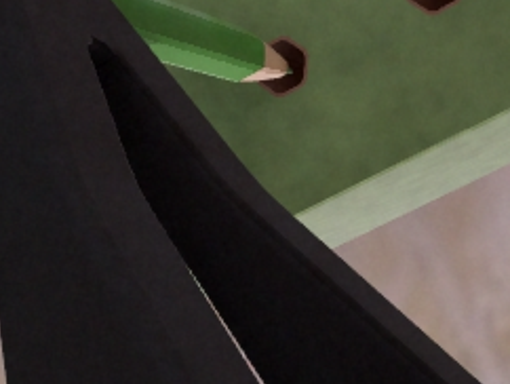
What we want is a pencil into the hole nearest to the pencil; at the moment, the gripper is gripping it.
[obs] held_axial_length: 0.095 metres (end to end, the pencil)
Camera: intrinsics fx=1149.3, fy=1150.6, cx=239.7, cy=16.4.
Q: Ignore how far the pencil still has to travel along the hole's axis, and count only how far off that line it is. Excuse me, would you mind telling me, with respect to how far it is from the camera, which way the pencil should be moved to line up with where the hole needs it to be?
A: Farther from the camera
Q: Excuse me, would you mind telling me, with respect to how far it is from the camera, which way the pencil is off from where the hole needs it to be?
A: Too near the camera
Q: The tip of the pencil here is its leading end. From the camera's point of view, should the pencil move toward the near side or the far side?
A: Toward the far side.
